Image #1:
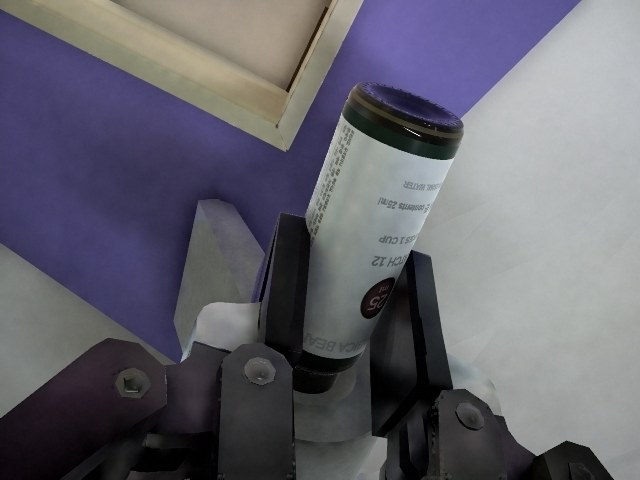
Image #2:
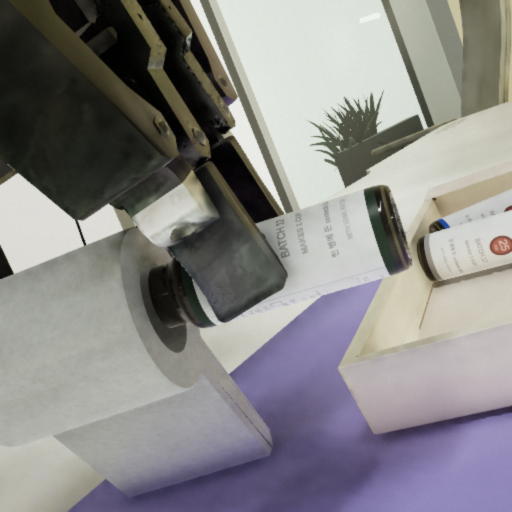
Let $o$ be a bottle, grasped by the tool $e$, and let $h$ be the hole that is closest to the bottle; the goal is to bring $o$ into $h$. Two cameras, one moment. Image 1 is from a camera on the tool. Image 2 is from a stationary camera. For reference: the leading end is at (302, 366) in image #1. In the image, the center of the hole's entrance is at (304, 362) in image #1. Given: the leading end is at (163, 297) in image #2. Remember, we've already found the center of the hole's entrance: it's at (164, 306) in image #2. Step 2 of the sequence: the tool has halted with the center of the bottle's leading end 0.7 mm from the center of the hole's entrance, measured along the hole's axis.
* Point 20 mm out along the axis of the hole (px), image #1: (327, 302)
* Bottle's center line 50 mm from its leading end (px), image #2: (328, 247)
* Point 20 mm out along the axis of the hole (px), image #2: (227, 283)
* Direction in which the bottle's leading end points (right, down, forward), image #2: [-0.93, 0.28, 0.25]
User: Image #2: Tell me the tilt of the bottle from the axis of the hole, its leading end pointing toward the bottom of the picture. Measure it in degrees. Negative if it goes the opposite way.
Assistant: -3.3
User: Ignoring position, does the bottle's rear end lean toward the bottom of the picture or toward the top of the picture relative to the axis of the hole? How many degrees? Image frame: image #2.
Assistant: Down, 3.3°
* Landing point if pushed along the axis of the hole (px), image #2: (161, 297)
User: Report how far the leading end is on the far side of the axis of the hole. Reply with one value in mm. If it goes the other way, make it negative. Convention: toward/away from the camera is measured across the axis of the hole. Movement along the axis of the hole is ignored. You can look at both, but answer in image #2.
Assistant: 0.0
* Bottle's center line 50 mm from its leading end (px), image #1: (374, 192)
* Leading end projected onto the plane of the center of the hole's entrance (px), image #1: (301, 368)
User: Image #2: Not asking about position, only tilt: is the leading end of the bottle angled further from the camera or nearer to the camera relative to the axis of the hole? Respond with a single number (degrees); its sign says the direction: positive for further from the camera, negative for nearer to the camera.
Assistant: 1.1
